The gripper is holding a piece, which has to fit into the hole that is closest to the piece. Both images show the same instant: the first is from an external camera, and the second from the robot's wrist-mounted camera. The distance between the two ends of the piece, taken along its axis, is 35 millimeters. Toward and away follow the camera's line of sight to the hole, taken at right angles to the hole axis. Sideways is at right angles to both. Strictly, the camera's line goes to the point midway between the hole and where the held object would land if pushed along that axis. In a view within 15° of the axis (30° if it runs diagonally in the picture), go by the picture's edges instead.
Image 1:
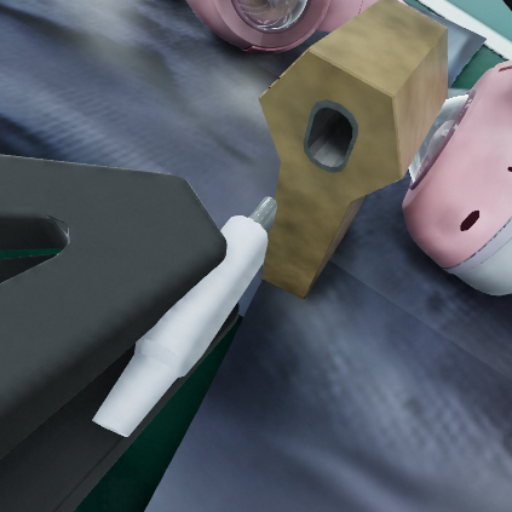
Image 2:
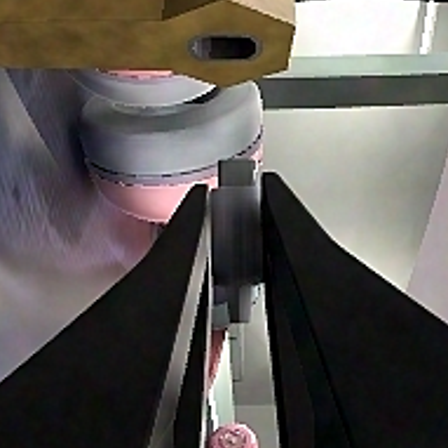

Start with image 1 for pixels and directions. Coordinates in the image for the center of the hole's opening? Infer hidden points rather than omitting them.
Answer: (329, 139)
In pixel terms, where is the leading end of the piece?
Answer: (268, 213)
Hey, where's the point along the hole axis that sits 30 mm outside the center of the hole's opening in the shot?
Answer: (251, 224)
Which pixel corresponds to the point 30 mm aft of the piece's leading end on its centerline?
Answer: (141, 386)
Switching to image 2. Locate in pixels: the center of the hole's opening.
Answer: (225, 48)
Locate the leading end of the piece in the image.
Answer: (236, 160)
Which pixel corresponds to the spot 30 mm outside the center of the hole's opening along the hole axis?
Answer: (224, 165)
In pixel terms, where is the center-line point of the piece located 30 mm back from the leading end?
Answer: (239, 301)
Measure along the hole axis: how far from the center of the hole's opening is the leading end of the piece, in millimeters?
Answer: 28.3 mm
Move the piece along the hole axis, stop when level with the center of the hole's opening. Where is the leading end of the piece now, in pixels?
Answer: (236, 52)
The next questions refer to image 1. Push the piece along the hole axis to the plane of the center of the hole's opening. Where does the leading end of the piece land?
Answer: (339, 133)
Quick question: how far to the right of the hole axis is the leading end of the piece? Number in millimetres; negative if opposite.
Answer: 0.8
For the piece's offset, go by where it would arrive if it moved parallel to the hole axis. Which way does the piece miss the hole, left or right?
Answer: right
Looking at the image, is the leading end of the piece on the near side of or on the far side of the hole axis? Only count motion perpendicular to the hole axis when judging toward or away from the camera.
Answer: Near side
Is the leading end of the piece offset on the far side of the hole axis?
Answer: No
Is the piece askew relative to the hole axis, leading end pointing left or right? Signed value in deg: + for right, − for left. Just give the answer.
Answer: -4
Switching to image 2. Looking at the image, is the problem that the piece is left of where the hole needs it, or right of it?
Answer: It's right of it.
